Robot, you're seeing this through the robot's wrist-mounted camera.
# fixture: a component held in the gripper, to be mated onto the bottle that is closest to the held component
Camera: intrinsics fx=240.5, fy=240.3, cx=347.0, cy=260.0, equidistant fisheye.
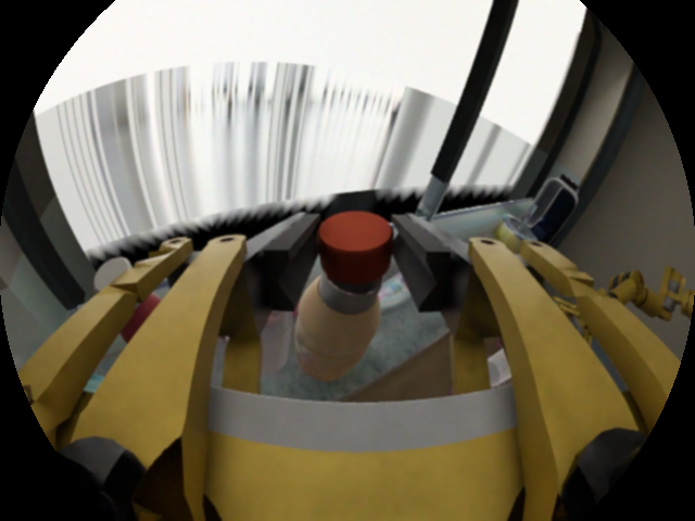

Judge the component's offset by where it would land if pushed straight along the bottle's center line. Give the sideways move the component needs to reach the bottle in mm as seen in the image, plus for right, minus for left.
+1.5 mm
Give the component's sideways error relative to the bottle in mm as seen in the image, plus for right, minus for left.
-1.5 mm
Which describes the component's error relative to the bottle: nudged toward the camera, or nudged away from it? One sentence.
It's nudged away from the camera.
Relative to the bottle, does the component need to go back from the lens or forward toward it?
Forward toward the lens, 3.8 mm.
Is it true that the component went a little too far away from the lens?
Yes
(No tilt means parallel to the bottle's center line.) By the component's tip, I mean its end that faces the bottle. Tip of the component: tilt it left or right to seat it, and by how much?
Left by 15°
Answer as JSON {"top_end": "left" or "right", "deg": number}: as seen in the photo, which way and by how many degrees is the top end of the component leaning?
{"top_end": "left", "deg": 15}
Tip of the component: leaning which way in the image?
Right
